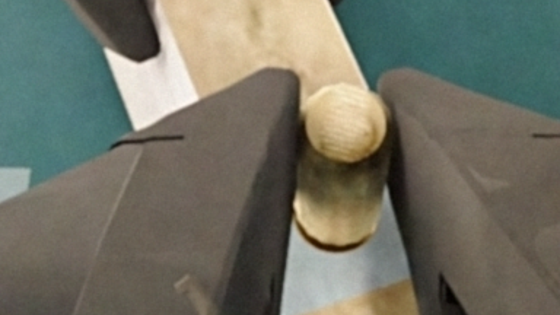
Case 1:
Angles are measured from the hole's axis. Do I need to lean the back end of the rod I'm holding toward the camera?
No.
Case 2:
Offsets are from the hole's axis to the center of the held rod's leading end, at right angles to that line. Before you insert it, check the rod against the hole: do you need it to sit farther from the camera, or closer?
Farther
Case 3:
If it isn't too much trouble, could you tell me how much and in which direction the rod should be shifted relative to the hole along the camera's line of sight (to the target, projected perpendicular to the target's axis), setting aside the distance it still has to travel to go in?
2 mm away from the camera
